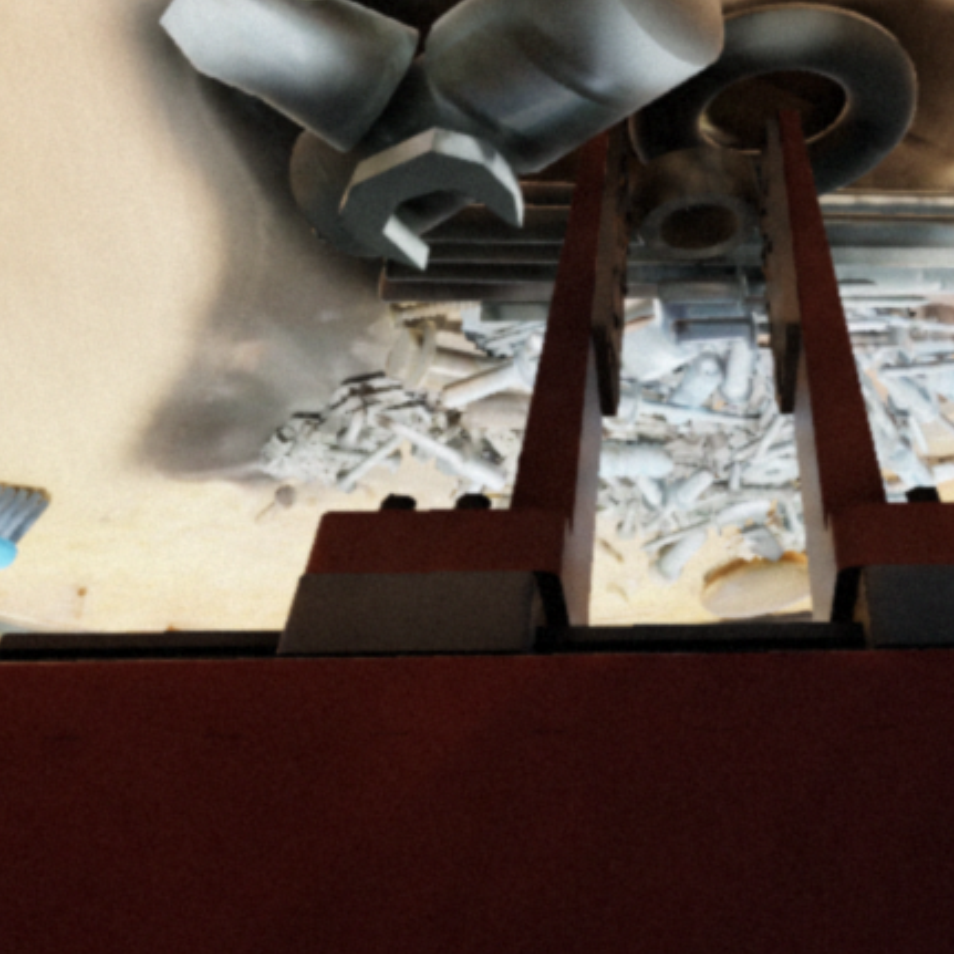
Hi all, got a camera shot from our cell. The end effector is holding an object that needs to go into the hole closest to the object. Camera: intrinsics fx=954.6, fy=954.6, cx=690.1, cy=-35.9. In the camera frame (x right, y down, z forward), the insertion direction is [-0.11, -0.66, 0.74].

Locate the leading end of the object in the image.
[693, 186]
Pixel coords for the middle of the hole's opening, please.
[778, 134]
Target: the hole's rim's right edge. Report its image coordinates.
[872, 117]
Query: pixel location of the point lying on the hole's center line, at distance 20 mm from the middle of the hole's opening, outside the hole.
[800, 232]
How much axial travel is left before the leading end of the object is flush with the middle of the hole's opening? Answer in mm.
3.4 mm
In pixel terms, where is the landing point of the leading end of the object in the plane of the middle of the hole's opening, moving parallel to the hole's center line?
[691, 171]
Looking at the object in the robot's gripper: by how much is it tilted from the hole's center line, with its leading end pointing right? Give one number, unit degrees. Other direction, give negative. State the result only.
0
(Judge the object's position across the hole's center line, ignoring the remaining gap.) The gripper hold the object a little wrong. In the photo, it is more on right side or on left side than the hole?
Left side
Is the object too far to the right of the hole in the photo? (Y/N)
N
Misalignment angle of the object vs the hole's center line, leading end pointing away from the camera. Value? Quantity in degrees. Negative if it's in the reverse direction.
-1
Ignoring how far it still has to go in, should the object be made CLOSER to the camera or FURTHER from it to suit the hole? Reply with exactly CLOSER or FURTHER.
CLOSER
